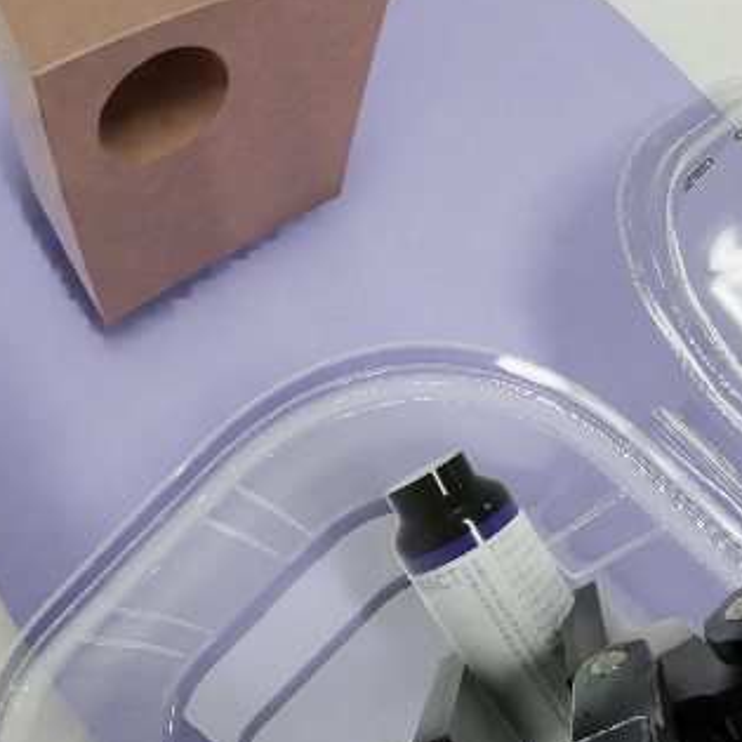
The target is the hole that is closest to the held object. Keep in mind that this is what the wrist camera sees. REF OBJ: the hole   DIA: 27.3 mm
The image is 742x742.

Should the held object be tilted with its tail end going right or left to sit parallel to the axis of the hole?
right

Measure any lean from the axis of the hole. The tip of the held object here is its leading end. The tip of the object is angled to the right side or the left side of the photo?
It is angled to the right side.

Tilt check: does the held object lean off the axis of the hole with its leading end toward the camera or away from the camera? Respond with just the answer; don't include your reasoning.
toward

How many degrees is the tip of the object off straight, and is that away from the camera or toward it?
10.2°, toward the camera

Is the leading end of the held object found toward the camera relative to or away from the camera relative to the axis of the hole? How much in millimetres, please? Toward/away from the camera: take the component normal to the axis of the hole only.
away, 20.7 mm

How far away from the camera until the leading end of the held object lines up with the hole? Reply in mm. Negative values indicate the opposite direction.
-20.7
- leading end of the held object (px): x=422, y=471
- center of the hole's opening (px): x=164, y=107
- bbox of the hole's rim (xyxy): [97, 46, 228, 164]
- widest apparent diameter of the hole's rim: 151 px
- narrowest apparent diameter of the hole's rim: 91 px
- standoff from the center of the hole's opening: 79.5 mm
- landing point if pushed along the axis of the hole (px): x=192, y=164
